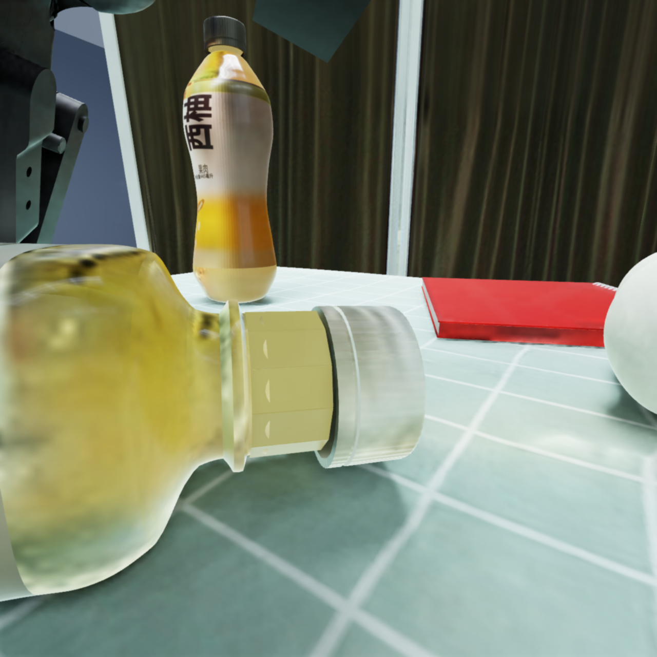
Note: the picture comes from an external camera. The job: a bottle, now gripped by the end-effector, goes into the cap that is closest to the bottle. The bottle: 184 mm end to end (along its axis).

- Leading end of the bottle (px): (314, 378)
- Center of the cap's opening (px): (317, 385)
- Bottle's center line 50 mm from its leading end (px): (100, 391)
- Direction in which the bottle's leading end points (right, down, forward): [0.96, -0.03, 0.26]
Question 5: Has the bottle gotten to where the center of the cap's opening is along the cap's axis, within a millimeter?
Yes
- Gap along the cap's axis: 1 mm
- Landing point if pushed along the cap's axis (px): (317, 378)
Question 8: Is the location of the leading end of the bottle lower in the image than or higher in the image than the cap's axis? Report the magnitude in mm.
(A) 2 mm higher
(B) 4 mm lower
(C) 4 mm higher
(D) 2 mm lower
A
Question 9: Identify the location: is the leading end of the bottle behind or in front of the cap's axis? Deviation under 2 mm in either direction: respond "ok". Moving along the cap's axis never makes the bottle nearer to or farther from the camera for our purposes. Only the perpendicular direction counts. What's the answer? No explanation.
ok
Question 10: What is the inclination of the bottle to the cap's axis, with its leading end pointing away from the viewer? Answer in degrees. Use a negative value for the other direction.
1.4
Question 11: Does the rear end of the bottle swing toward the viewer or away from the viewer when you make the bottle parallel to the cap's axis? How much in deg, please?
Away, 1.4 degrees
